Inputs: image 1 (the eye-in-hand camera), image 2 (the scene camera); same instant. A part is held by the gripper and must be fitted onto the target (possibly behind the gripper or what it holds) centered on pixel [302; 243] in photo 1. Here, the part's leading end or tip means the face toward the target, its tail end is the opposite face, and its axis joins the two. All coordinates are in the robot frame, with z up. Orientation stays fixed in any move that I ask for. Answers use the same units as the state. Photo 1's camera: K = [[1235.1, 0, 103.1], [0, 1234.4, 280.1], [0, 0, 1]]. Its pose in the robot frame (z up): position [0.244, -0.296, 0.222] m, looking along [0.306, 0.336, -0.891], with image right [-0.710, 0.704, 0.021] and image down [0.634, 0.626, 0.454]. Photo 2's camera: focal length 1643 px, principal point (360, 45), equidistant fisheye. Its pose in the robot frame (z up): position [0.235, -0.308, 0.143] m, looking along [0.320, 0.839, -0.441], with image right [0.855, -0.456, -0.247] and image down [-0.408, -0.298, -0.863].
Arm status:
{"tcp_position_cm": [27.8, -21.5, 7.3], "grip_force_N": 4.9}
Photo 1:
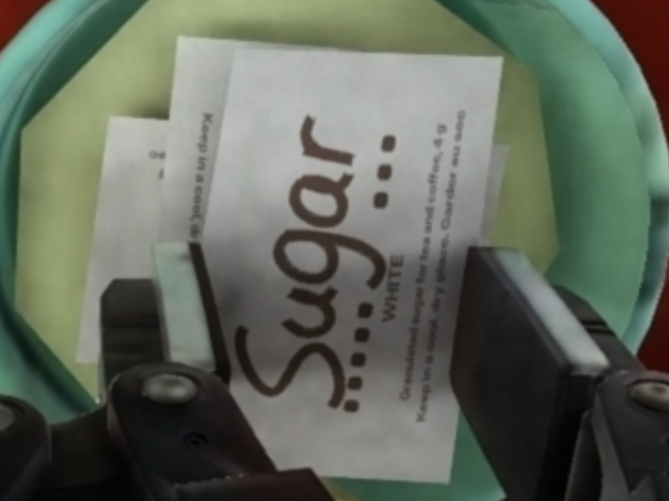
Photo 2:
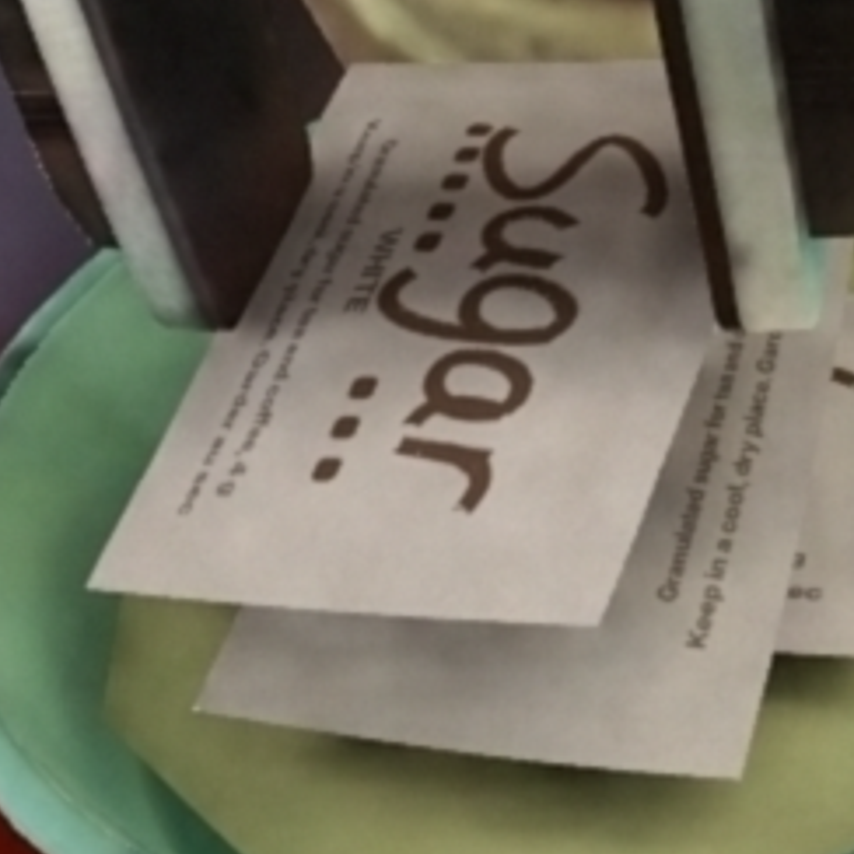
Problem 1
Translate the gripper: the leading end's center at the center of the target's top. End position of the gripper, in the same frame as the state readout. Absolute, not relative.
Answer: [28.0, -21.4, 5.5]
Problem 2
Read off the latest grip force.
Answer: 4.9 N
